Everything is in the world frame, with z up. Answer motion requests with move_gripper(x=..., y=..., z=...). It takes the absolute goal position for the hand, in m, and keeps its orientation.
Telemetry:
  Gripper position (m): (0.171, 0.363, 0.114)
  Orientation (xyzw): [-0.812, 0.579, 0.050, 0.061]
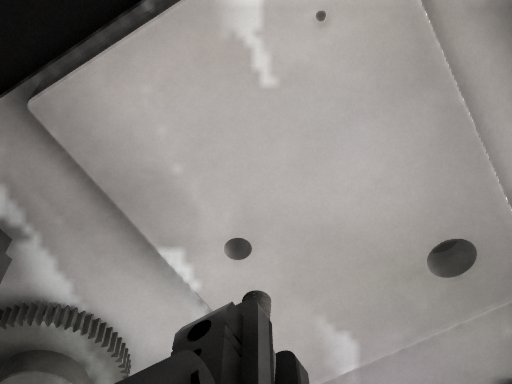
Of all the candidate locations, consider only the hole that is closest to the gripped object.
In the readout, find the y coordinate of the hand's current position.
0.363
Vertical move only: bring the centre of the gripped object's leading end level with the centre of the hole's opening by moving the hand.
move_gripper(x=0.171, y=0.363, z=0.084)
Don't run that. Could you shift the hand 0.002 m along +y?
move_gripper(x=0.171, y=0.365, z=0.114)
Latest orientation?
[-0.812, 0.579, 0.050, 0.061]
